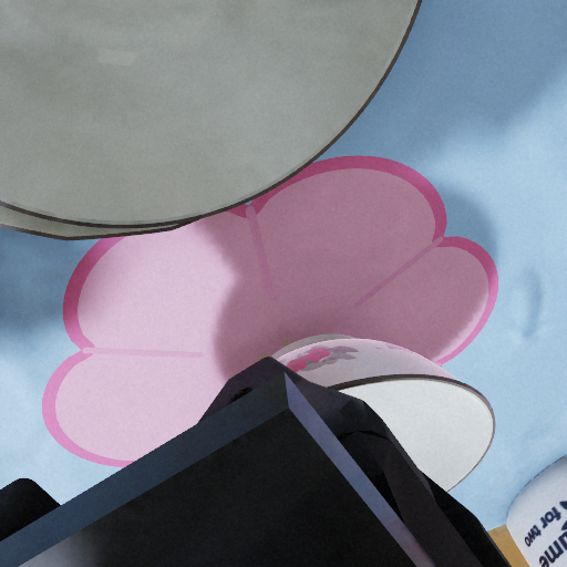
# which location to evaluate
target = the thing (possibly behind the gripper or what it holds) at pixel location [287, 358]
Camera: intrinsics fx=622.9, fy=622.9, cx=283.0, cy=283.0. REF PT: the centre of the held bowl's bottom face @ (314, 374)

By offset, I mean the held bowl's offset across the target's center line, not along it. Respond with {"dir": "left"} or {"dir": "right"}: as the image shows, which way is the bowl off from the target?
{"dir": "right"}
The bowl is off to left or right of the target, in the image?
Right
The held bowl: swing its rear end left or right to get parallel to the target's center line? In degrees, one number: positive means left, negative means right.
-6
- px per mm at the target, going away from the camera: 1.9
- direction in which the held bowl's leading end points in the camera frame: [-0.22, -0.69, 0.69]
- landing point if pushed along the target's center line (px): (304, 352)
